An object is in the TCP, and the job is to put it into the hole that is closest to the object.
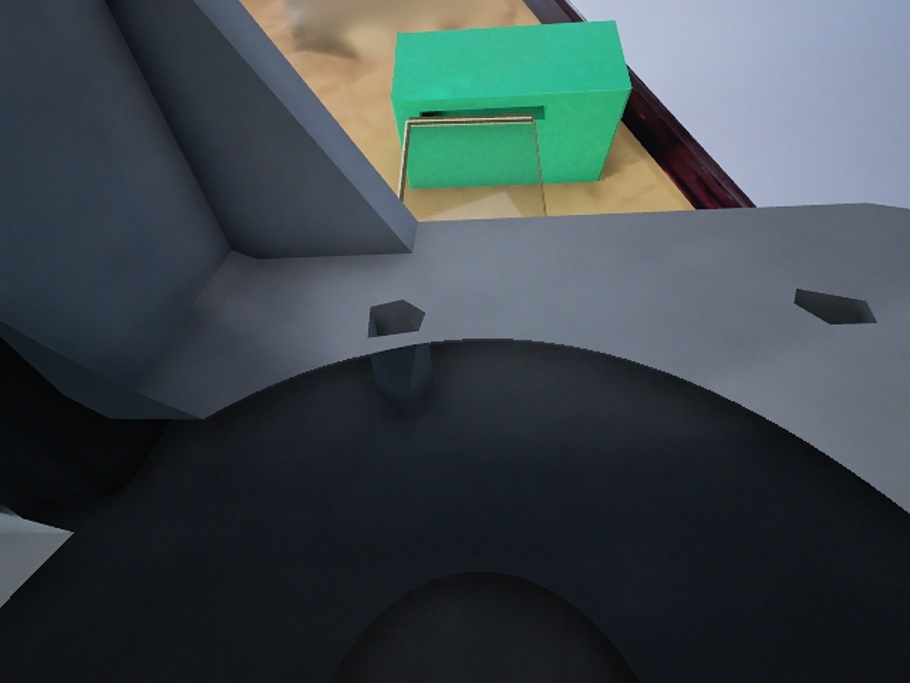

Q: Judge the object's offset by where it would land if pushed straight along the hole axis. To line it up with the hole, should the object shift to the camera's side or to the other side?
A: the other side
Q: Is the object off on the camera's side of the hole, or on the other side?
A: the camera's side
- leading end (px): (470,116)
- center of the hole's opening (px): (482,115)
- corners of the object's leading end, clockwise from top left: (408,117), (533,111), (533,116), (408,122)
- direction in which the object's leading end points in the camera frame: [0.01, -0.90, 0.43]
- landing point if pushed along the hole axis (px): (469,88)
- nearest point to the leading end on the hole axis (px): (483,143)
